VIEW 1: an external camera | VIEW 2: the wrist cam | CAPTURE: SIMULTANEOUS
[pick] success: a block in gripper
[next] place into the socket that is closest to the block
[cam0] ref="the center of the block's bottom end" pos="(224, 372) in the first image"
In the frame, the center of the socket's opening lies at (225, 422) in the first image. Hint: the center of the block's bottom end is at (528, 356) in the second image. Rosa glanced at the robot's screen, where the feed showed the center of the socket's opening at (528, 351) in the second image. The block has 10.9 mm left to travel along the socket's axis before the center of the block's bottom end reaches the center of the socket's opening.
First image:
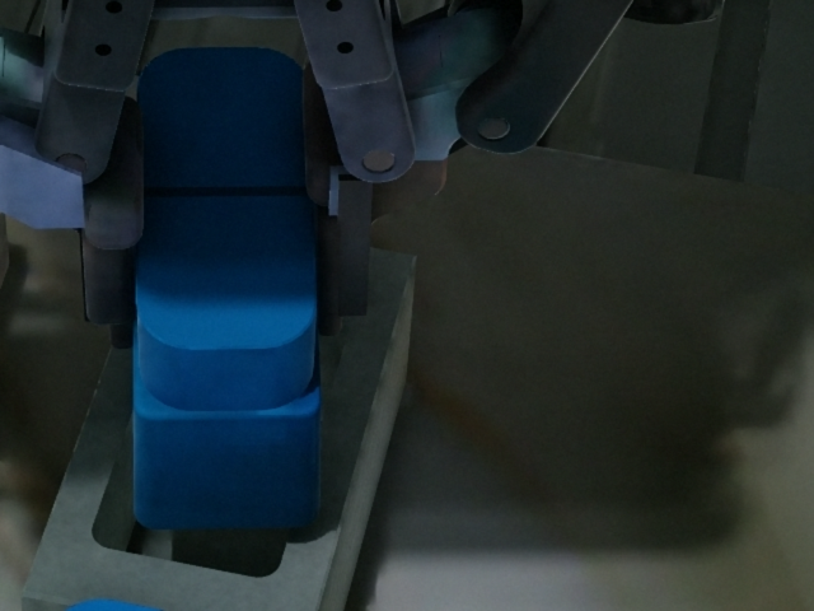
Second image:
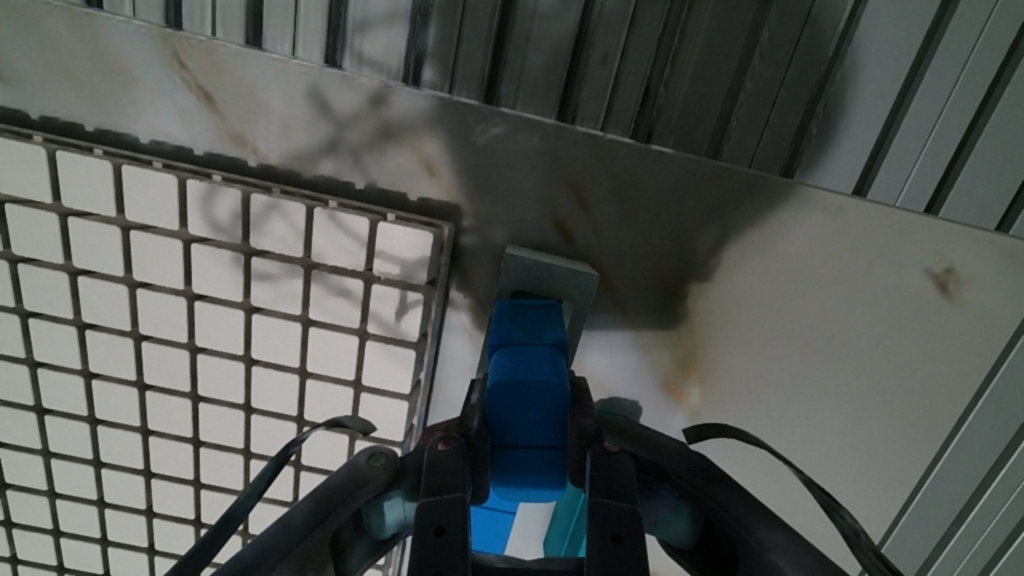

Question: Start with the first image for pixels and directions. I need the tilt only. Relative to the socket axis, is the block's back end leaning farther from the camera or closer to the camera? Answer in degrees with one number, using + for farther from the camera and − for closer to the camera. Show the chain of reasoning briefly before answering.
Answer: If it were straight, the block would be seen about 41° from end-on
It's seen about 32° from end-on
Its back end leans 41 - 32 = 9° closer to the camera, so its leading end points farther from the camera
Answer: -9
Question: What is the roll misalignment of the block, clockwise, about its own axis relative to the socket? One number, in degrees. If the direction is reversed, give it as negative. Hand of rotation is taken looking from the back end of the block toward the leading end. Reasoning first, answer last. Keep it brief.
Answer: Across its leading end, its midline runs from (134, 374) to (314, 371)
Matched to the socket, that would run from (136, 354) to (312, 391)
So it's rolled about 15° counterclockwise
Answer: -15
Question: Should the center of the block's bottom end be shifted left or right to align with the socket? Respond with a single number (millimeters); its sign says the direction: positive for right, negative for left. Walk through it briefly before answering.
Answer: Leading end at (224, 372), socket at (225, 422)
Gap along the axis ≈ 10.9 mm
Pushed straight in, it lands at (223, 411)
Its miss has a component of 1.6 px left
Scale that way ≈ 5.49 px/mm
Offset = 1.6 / 5.49 = 0.3 mm
Answer: 0.3
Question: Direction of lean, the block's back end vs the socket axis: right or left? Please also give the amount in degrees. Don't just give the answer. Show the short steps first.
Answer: Leading end at (224, 372)
50 mm back along its center line: (224, 214)
If it were straight, that would be at (228, 177)
The difference has a component of 2.7 px left
At about 5.98 px/mm, that's 2.7 / 5.98 = 0.5 mm
Its back end leans asin(0.5 / 50) = 1° that way, so its leading end points right
Answer: 1° left
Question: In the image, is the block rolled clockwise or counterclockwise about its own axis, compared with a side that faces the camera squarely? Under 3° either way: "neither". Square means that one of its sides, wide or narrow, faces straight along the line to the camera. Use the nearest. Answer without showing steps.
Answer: neither
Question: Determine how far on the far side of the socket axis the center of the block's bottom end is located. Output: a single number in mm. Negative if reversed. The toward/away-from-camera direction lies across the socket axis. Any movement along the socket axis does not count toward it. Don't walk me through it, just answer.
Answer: 2.6
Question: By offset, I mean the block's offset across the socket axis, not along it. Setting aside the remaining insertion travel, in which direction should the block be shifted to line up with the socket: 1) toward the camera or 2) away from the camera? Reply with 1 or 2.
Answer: 1
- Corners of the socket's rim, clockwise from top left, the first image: (179, 276), (354, 310), (275, 581), (86, 544)
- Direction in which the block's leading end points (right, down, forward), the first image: [-0.05, 0.55, 0.84]
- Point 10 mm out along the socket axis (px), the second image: (528, 359)
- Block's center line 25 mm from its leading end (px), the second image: (528, 388)
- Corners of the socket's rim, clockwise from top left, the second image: (512, 287), (575, 303), (542, 409), (485, 396)
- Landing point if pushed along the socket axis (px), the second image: (527, 347)
